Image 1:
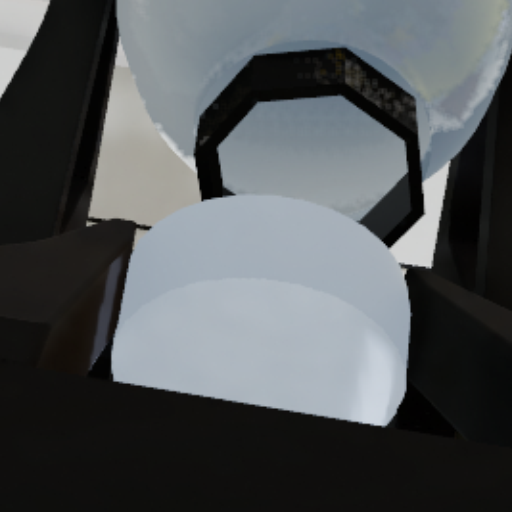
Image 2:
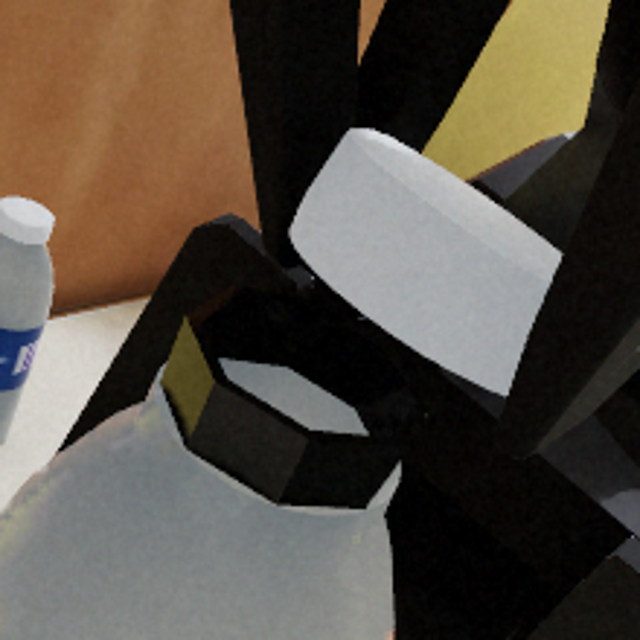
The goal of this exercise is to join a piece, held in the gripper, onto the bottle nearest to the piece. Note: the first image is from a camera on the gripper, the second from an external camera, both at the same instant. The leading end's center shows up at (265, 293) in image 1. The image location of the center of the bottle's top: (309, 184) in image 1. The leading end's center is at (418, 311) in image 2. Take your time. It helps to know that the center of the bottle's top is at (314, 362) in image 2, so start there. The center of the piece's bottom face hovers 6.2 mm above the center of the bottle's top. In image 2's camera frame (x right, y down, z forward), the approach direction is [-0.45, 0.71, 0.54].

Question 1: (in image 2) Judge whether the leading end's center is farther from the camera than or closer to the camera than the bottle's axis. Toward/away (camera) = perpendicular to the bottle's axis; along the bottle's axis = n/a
Farther
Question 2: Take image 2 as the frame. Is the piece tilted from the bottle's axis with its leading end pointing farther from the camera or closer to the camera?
Closer
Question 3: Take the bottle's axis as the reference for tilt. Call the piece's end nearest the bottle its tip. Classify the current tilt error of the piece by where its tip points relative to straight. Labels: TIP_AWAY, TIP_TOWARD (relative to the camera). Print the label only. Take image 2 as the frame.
TIP_TOWARD
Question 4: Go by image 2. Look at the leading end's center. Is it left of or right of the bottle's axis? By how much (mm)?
Right, 7 mm
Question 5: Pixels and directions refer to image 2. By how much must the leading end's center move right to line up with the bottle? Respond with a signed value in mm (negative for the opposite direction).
-7
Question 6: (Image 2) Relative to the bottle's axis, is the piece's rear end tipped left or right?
Right
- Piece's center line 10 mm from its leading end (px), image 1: (258, 369)
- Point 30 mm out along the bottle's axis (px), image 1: (298, 362)
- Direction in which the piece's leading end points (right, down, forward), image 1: [0.09, -0.68, 0.73]
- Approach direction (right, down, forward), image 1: [0.08, -0.49, 0.87]
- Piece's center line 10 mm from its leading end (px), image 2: (474, 225)
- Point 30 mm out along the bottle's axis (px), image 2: (459, 73)
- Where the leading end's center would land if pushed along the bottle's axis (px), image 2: (391, 359)
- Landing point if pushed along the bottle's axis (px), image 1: (268, 259)
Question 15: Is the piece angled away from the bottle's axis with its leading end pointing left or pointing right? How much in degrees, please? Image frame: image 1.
0 degrees
